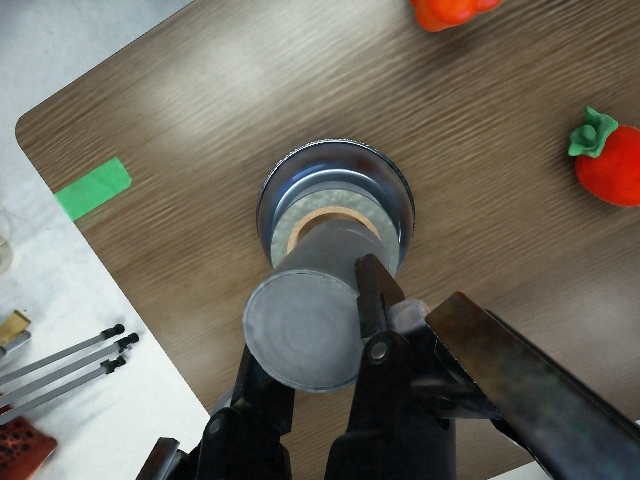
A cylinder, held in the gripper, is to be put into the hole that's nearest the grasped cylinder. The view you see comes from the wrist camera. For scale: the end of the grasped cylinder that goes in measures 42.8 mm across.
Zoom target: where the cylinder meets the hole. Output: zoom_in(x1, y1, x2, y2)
zoom_in(250, 180, 440, 370)
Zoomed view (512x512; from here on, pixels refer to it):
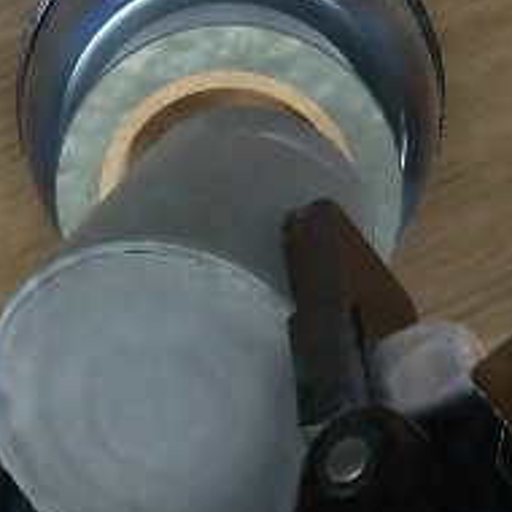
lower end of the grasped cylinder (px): (247, 226)
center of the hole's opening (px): (227, 197)
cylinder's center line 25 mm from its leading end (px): (219, 283)
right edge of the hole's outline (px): (340, 194)
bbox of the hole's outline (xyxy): [116, 87, 339, 302]
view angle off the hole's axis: 16°
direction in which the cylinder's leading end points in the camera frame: [0.22, -0.28, 0.93]
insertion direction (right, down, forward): [0.04, -0.24, 0.97]
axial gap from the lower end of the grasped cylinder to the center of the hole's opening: 28 mm
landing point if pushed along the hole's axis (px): (244, 183)
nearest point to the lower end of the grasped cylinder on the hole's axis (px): (228, 243)
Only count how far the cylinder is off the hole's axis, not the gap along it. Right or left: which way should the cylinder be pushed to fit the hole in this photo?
It should be pushed to the left.
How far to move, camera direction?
3 mm away from the camera.
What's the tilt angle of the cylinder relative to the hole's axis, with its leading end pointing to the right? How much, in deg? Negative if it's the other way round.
11
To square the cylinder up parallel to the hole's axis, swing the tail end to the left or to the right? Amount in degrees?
11° right
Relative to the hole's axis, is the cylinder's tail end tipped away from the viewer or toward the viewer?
away
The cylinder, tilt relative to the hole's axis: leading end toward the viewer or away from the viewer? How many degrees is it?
2° toward
